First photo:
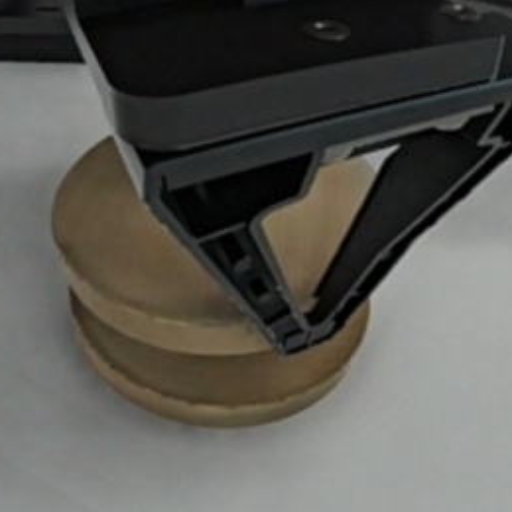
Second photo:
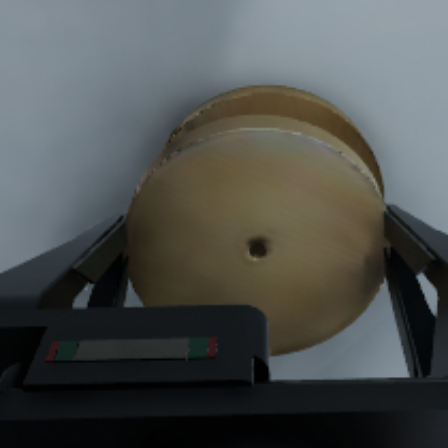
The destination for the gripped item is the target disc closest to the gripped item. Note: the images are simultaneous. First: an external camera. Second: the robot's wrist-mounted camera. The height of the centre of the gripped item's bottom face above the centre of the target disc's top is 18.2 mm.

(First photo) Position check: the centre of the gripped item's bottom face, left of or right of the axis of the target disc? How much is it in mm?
2.2 mm left
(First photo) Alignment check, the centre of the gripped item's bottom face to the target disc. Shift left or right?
right
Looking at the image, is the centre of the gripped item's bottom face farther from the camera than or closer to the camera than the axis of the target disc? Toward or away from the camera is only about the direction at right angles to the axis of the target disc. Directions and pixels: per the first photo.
farther
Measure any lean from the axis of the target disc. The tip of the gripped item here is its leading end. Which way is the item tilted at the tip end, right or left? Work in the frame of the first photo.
Right
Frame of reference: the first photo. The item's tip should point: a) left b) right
a
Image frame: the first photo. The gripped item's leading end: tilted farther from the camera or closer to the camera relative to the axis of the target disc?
farther
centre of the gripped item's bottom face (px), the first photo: [220, 221]
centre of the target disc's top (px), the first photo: [222, 275]
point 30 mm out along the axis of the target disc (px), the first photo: [231, 195]
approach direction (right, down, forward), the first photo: [-0.08, 0.79, 0.61]
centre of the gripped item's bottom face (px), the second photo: [257, 232]
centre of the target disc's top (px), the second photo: [267, 206]
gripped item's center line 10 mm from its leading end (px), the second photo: [257, 249]
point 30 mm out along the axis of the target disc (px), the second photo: [269, 247]
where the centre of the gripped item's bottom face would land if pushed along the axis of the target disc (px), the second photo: [257, 208]
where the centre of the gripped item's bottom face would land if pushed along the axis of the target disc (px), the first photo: [215, 267]
